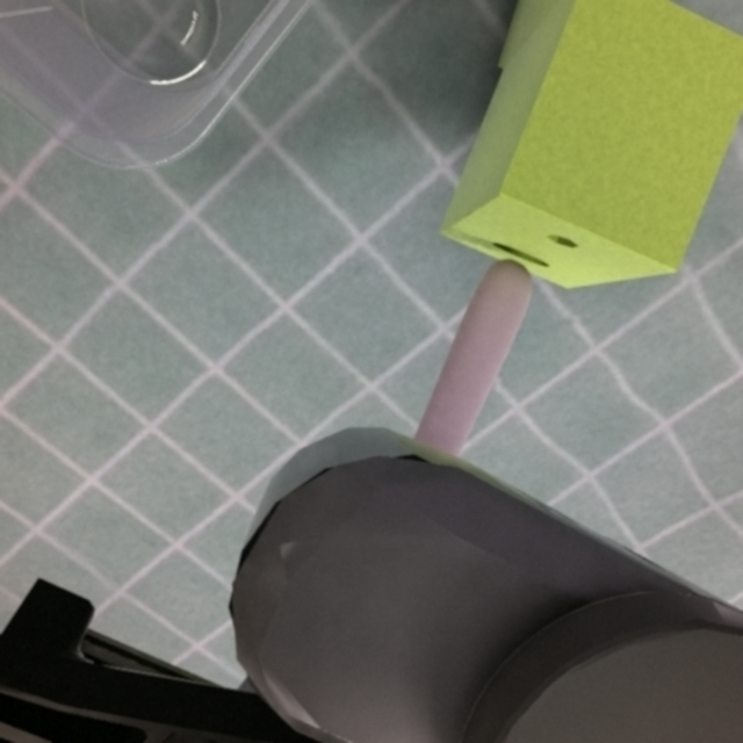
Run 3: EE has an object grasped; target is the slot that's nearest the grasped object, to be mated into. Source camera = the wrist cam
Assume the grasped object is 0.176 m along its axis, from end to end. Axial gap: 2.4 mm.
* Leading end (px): (517,262)
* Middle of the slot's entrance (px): (520,254)
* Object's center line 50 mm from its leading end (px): (448,412)
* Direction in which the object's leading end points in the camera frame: [0.43, -0.88, 0.21]
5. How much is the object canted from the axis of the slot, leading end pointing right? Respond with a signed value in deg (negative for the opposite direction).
3
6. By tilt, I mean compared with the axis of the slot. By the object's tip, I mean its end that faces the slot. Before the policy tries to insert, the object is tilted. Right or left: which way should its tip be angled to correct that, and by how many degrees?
Left, 3 degrees
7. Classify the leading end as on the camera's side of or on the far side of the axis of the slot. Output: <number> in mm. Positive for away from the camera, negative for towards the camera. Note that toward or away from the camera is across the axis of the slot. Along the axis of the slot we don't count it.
-0.2
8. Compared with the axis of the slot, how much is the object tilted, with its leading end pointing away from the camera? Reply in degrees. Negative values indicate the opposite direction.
13
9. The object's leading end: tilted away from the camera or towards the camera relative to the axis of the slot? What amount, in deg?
Away, 13 degrees
